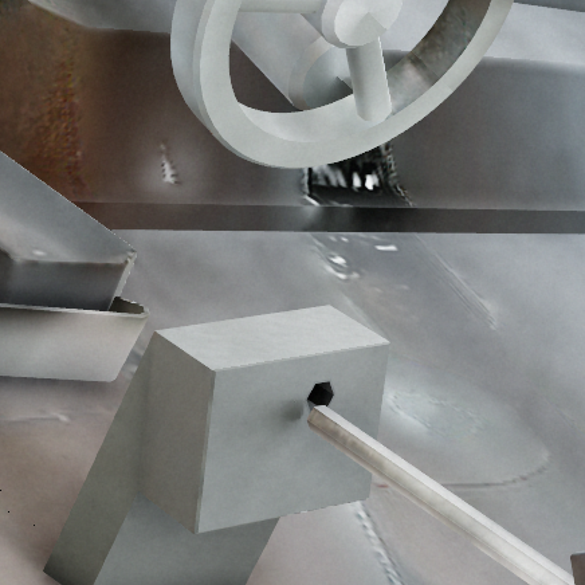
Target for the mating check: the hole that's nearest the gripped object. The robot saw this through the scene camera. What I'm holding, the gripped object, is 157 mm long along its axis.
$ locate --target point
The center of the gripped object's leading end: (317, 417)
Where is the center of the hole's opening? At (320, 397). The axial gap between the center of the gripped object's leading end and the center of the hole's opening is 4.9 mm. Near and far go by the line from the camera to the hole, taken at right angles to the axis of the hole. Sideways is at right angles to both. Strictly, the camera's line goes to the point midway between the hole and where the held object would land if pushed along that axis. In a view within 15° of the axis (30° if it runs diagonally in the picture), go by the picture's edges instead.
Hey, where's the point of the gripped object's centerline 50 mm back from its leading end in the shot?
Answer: (467, 522)
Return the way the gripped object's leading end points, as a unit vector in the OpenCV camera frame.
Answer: [-0.58, -0.36, 0.73]
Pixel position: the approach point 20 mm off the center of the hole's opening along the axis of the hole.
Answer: (376, 434)
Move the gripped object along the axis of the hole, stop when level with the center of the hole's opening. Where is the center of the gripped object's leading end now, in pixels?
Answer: (303, 408)
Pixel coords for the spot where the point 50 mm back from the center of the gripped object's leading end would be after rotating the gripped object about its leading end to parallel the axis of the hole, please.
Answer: (465, 516)
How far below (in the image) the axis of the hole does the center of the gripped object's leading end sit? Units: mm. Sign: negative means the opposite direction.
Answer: 3.8
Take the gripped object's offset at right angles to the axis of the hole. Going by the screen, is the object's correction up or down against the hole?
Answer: The correction is up on the screen.
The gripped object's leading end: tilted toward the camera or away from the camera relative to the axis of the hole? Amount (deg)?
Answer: toward, 2°
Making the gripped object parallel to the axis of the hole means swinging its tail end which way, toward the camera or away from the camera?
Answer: toward
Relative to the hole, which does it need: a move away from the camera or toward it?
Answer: away
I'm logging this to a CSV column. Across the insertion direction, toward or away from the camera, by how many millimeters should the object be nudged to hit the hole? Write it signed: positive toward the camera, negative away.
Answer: -2.3
